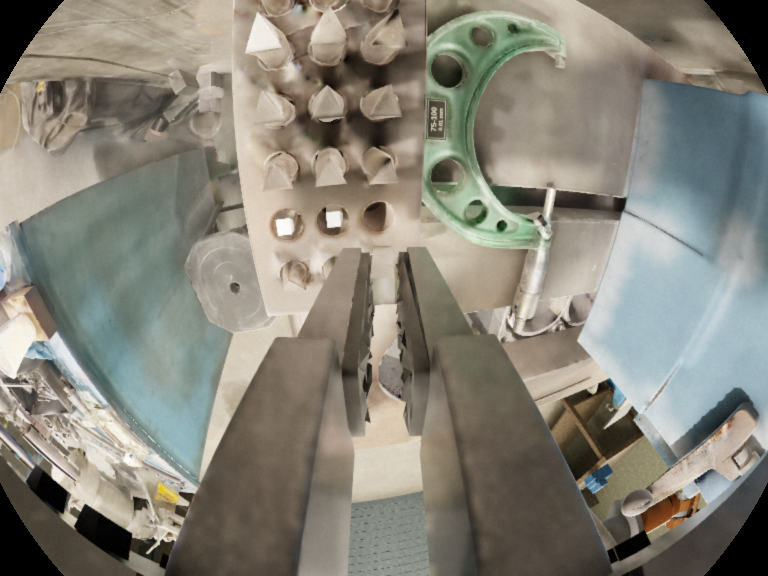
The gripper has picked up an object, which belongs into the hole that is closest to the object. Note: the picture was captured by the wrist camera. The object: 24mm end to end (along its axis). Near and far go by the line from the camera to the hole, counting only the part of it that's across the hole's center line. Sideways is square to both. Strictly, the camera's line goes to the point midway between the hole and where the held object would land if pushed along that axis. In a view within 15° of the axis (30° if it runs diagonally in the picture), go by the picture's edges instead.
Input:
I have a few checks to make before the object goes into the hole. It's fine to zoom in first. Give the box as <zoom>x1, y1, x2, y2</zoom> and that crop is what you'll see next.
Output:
<zoom>260, 160, 460, 360</zoom>
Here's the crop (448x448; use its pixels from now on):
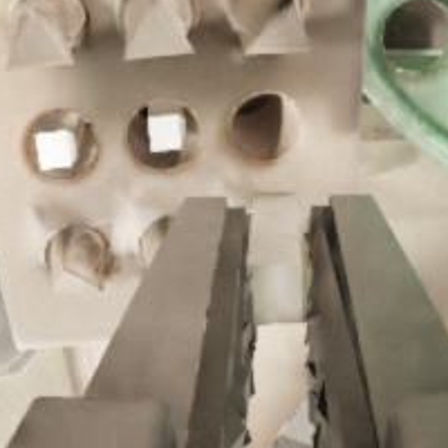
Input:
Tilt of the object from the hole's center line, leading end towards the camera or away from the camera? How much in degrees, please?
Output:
11.2° away
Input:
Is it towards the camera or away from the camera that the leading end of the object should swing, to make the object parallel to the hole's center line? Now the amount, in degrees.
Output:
11.2° towards
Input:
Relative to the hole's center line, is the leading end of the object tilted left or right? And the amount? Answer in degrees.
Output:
6.4° right
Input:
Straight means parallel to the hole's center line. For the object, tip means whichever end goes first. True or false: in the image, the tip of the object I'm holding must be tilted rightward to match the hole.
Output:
False
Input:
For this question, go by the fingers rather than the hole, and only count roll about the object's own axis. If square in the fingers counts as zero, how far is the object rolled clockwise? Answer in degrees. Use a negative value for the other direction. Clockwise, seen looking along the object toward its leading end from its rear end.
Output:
+0.1
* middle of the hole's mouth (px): [266, 128]
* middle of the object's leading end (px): [278, 215]
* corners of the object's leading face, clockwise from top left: [254, 192], [302, 191], [302, 237], [255, 238]
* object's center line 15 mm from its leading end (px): [279, 259]
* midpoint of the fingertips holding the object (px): [279, 267]
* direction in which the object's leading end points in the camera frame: [0.00, -0.41, 0.91]
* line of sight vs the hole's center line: 20.4°
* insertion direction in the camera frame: [-0.19, -0.51, 0.84]
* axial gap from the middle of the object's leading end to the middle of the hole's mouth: 29.3 mm
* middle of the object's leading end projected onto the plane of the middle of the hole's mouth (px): [245, 140]
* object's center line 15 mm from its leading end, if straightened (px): [305, 275]
